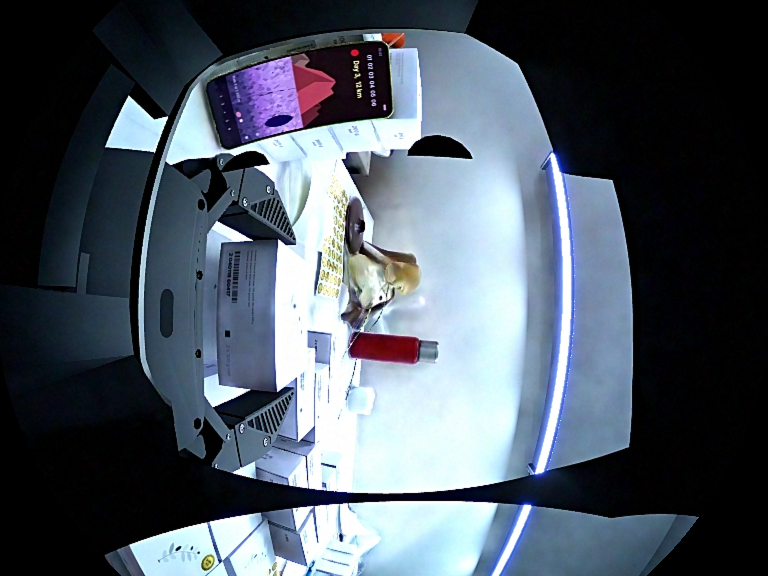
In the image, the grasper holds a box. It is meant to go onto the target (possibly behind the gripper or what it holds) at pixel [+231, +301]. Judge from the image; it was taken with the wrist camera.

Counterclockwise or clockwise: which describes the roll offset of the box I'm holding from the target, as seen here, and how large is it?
Counterclockwise, 4.0°.
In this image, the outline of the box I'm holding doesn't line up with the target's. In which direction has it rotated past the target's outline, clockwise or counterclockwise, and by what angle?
Counterclockwise, 4.0°.
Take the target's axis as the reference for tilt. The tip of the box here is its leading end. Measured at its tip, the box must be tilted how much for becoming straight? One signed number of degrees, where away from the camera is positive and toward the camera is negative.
+10.9°
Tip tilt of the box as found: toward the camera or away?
As found, the tip is tilted 10.9° toward the camera.
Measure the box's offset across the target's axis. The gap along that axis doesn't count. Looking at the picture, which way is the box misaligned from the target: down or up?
Down
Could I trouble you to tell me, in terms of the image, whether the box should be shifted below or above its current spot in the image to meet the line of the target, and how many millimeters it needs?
Above, 10.0 mm
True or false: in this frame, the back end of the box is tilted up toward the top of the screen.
True
